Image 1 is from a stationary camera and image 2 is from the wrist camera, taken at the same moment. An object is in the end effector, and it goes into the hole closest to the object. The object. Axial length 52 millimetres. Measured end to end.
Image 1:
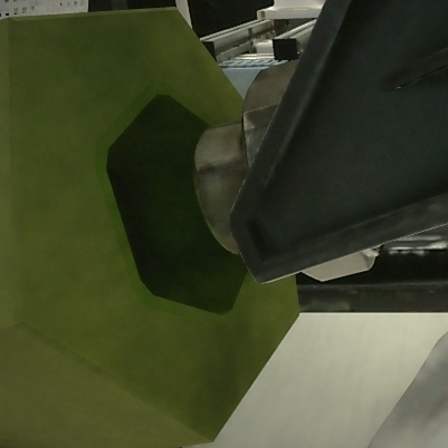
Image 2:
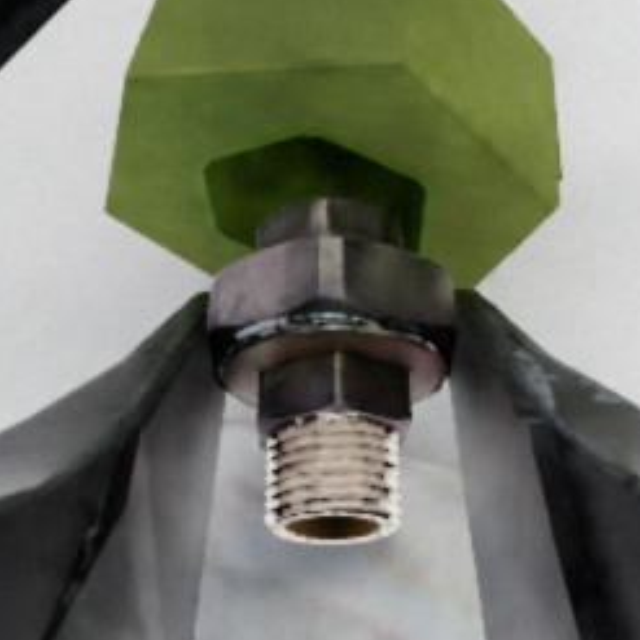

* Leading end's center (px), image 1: [224, 195]
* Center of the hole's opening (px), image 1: [195, 205]
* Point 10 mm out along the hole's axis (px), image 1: [239, 194]
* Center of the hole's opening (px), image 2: [315, 212]
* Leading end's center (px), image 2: [332, 233]
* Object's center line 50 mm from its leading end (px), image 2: [333, 517]
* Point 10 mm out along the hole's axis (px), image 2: [307, 256]
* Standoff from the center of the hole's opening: 4.6 mm
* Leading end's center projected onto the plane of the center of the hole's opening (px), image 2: [335, 212]
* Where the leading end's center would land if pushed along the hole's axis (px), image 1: [205, 200]
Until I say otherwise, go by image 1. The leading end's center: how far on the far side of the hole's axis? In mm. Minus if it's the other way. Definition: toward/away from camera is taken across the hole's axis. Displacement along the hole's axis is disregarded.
3.8
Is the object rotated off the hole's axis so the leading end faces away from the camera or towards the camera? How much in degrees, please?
Towards, 7.9°
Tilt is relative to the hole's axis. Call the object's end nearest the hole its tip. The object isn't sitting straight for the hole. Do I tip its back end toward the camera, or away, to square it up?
Toward
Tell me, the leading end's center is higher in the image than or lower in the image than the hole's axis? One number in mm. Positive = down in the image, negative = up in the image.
-0.5
